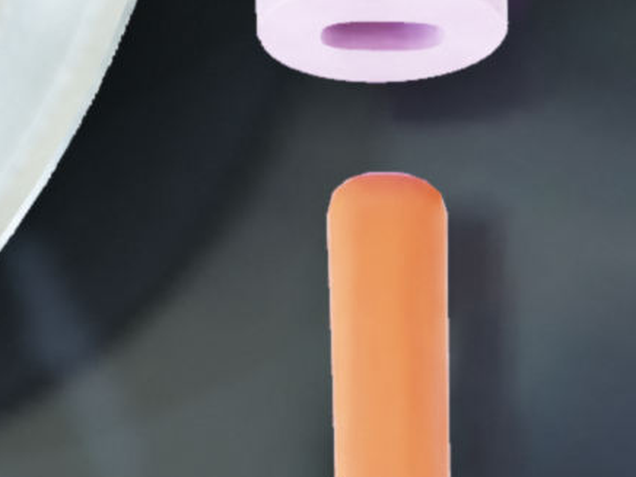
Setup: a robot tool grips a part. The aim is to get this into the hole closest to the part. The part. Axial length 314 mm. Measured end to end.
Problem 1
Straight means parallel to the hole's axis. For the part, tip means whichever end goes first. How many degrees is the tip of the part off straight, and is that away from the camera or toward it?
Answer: 10°, away from the camera

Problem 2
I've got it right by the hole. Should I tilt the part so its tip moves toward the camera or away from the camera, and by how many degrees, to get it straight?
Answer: Tip toward the camera, 10°

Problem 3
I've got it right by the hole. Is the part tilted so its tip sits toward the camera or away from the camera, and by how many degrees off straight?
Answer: Tip away from the camera, 10°
